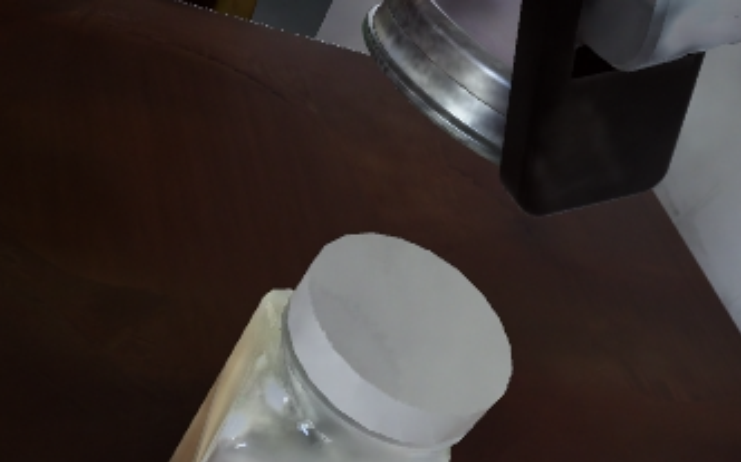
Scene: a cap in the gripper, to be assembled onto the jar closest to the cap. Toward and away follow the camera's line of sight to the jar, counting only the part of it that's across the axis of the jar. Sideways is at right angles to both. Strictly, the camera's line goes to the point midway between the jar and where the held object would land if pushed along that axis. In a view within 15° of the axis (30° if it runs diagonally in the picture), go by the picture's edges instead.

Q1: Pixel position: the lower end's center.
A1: (491,100)

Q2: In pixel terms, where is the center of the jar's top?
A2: (414,318)

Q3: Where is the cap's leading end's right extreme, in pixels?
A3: (614,188)

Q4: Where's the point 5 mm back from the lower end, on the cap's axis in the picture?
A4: (511,72)

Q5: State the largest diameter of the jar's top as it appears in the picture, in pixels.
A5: 232

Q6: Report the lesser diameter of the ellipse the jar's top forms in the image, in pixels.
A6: 143

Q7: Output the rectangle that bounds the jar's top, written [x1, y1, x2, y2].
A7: [308, 233, 512, 414]

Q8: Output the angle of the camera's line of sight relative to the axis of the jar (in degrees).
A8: 52

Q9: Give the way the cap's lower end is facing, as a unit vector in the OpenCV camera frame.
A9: [-0.47, 0.66, 0.58]

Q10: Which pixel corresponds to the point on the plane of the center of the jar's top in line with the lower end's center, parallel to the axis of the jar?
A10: (384,254)

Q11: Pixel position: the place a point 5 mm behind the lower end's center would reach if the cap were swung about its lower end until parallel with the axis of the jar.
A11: (510,73)

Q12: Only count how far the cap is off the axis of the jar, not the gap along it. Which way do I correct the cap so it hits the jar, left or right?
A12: right

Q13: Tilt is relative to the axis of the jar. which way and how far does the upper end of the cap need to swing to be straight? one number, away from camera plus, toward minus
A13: -7°

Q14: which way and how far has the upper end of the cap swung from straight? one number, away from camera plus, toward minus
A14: +7°

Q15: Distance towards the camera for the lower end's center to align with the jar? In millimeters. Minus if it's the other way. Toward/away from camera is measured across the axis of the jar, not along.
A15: 9.4

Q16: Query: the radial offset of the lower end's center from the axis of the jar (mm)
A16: 14.1
